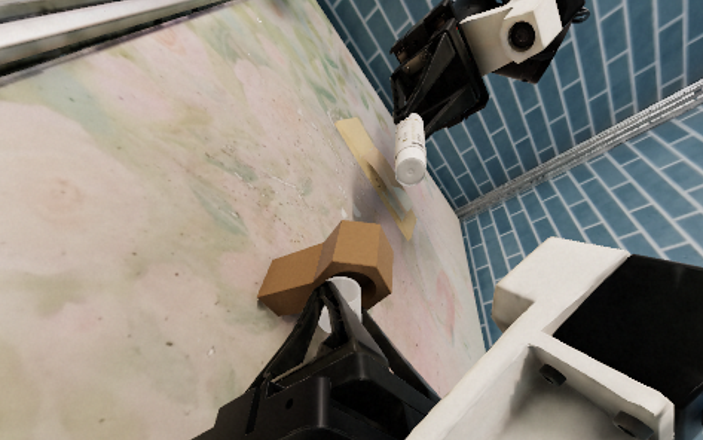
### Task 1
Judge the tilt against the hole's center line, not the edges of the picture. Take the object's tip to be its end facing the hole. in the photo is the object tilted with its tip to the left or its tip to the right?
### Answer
left
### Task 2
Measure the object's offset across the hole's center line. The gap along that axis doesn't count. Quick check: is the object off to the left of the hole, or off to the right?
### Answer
It's off to the left.
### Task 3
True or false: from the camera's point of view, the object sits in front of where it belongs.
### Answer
False
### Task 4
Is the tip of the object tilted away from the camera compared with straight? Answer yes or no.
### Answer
yes
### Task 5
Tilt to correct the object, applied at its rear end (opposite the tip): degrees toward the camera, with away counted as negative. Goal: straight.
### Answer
-6°
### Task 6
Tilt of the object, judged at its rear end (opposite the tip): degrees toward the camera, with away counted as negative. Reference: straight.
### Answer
6°
